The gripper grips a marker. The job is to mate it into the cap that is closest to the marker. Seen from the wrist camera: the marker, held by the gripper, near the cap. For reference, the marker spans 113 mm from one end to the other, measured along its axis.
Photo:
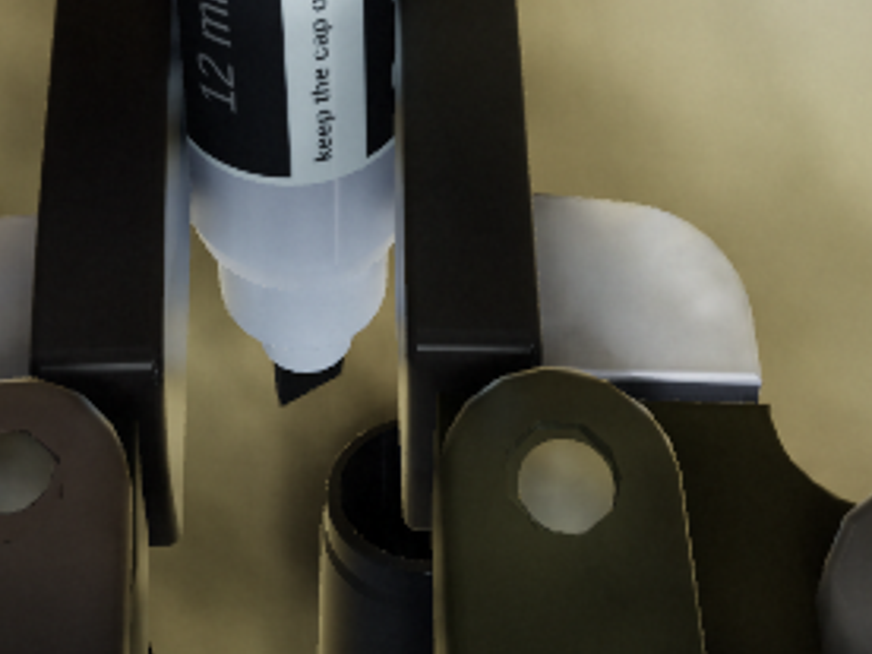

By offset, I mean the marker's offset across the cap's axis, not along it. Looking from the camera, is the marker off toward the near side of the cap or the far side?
Far side
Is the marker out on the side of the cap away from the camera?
Yes
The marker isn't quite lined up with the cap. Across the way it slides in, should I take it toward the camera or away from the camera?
toward
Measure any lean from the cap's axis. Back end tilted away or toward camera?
toward
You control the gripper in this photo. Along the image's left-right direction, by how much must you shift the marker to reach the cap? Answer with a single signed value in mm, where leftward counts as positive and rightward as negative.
-9.3 mm
